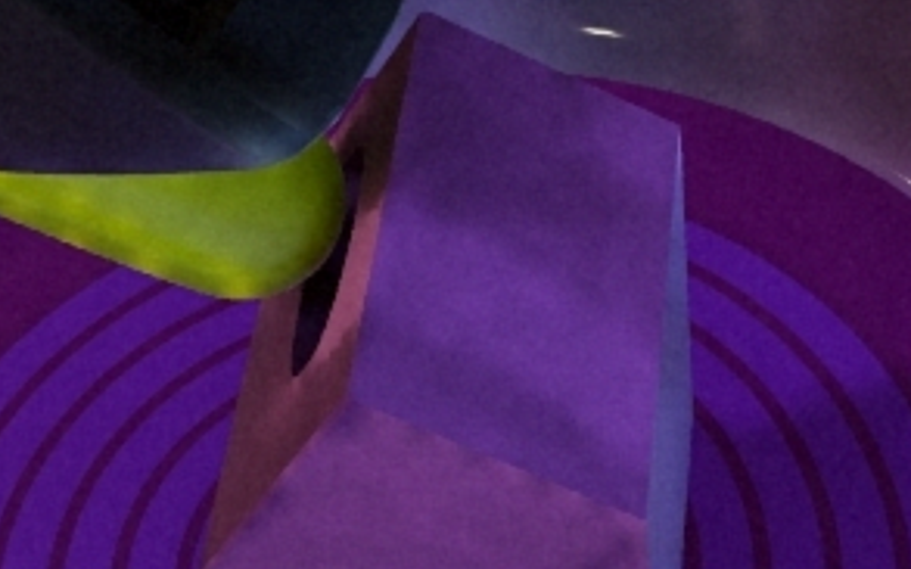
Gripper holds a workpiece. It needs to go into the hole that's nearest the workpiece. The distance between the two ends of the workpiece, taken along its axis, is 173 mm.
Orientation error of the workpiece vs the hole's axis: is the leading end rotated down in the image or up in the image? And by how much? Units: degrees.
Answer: up, 4 degrees

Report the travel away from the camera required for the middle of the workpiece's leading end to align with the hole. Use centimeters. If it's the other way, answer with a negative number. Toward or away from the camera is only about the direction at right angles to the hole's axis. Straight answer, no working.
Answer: 0.08

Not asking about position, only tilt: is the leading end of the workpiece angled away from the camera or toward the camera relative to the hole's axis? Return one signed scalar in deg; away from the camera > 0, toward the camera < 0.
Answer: -6

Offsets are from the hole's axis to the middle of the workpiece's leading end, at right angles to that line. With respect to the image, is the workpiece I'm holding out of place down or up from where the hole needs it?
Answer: up

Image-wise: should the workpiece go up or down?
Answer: Down
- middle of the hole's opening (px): (327, 258)
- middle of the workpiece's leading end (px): (342, 225)
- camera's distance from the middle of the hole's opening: 22.1 cm
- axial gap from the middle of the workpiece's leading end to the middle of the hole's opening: 0.02 cm
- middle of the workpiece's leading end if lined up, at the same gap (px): (326, 258)
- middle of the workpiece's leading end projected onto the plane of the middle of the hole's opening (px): (343, 226)
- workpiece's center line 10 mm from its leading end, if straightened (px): (242, 182)
